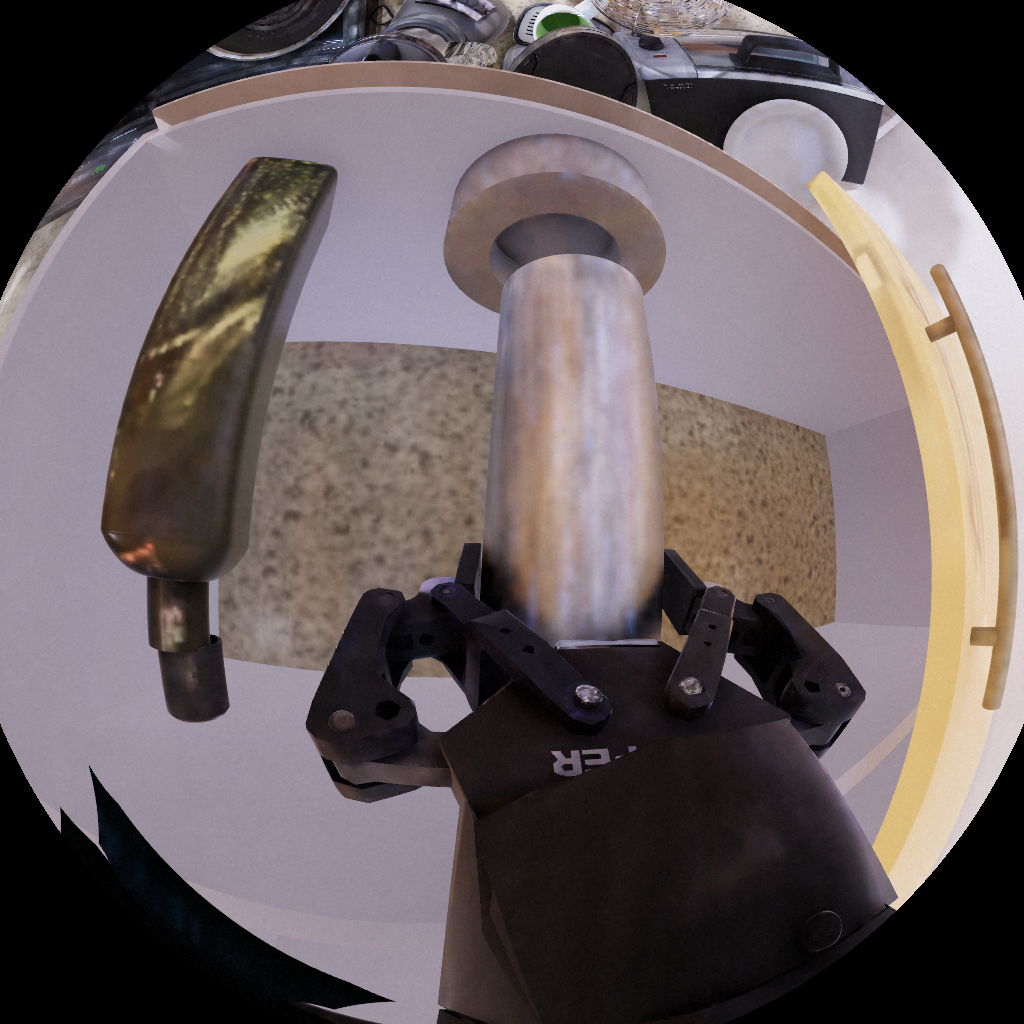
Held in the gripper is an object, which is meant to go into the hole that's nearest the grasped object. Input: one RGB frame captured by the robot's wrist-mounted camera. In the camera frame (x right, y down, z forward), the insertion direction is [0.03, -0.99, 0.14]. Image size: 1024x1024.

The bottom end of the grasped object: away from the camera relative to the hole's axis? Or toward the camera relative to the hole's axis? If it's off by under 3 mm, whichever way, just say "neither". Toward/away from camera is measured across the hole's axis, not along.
toward

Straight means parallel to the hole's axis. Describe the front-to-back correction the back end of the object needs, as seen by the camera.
Leaning toward the camera

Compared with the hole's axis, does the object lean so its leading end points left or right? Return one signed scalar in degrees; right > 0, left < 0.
0.8

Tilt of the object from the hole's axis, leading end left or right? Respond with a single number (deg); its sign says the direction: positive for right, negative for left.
0.8

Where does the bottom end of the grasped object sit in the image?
x=572, y=298

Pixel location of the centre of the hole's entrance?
x=555, y=262

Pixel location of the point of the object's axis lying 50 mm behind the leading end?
x=574, y=386

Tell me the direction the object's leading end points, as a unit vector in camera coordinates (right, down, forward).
[0.03, -1.00, 0.07]

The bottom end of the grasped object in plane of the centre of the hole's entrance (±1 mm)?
no

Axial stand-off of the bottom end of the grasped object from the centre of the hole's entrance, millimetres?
33.8 mm

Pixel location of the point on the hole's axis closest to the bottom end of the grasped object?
x=556, y=306

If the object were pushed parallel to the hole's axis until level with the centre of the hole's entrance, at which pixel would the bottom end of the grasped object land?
x=569, y=254

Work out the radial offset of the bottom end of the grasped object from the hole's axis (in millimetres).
10.4 mm
